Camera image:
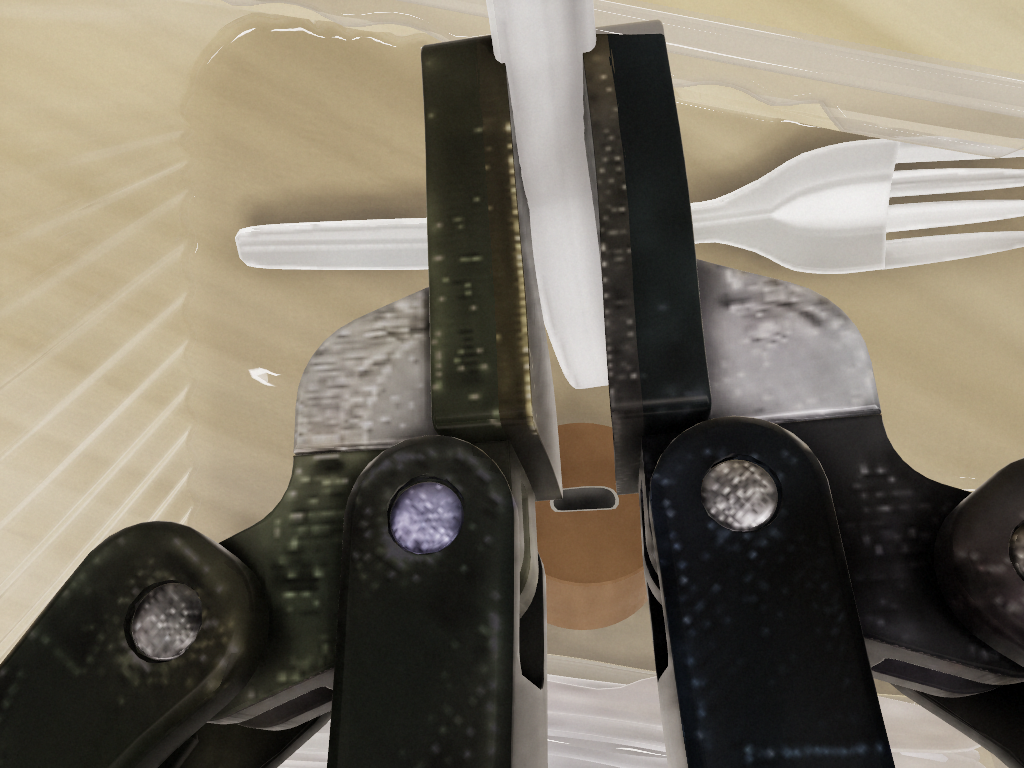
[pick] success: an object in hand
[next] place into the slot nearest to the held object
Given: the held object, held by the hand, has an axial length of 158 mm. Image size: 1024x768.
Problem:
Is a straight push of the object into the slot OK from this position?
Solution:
Not yet. Swing the object's rear end 7.4° to the right and 11.4° further from the camera, pivoting on its leading end. Then slide it straight in.
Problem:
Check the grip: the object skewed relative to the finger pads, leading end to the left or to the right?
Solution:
right
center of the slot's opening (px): (584, 498)
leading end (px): (597, 383)
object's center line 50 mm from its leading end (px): (555, 188)
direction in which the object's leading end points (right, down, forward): [0.17, 0.42, 0.89]
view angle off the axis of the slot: 28.7°
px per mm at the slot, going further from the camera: 4.7
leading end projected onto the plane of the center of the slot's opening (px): (586, 496)
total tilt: 13.6°
